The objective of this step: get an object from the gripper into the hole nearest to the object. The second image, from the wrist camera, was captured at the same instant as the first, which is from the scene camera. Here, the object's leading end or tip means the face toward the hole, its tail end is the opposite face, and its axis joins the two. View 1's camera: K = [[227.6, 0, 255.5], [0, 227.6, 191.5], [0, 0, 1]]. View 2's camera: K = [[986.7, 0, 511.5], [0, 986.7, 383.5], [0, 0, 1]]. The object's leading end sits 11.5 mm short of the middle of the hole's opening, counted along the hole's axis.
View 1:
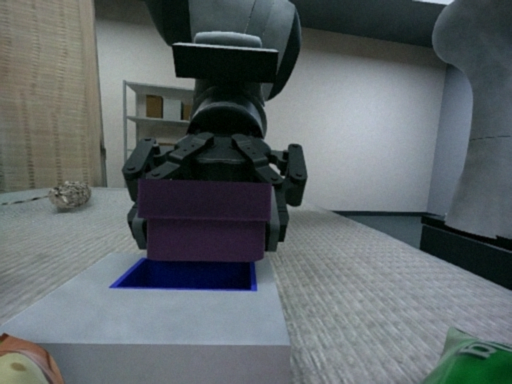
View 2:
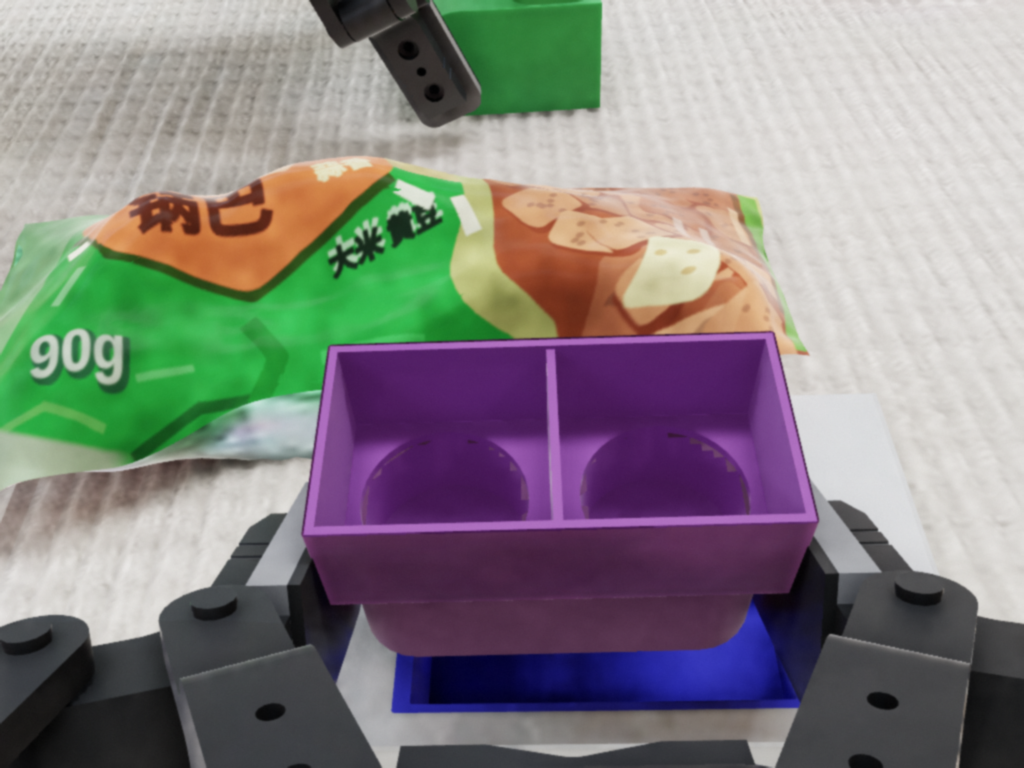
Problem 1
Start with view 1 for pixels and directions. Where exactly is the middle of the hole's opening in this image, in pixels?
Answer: (192, 272)
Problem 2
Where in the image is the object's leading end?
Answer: (208, 253)
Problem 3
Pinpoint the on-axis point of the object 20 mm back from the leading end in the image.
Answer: (209, 216)
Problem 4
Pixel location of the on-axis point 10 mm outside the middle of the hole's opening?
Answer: (192, 254)
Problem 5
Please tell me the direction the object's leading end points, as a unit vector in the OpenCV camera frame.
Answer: [-0.03, 1.00, 0.02]
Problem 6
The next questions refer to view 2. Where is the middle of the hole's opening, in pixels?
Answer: (606, 611)
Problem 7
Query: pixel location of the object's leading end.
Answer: (554, 571)
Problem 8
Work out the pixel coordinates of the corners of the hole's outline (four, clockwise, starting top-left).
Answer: (424, 535), (780, 528), (818, 699), (409, 704)
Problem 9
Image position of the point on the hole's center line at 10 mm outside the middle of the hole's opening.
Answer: (607, 577)
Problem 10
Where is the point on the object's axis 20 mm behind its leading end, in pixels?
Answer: (554, 504)
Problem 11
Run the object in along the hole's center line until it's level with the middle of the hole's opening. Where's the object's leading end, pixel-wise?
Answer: (555, 609)
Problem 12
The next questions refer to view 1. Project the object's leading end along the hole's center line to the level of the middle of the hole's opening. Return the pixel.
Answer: (207, 273)
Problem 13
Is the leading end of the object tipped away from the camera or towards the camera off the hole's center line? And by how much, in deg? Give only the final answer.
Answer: 6° towards
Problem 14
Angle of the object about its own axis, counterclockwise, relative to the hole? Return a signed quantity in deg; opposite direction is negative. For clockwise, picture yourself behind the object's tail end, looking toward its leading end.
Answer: 1
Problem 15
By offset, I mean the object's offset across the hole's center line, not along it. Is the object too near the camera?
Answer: Yes
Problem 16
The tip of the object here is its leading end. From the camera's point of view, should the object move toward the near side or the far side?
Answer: Toward the far side.
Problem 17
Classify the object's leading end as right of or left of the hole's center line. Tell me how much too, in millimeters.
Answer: 8.3 mm right
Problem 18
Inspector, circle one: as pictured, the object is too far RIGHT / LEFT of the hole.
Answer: Right
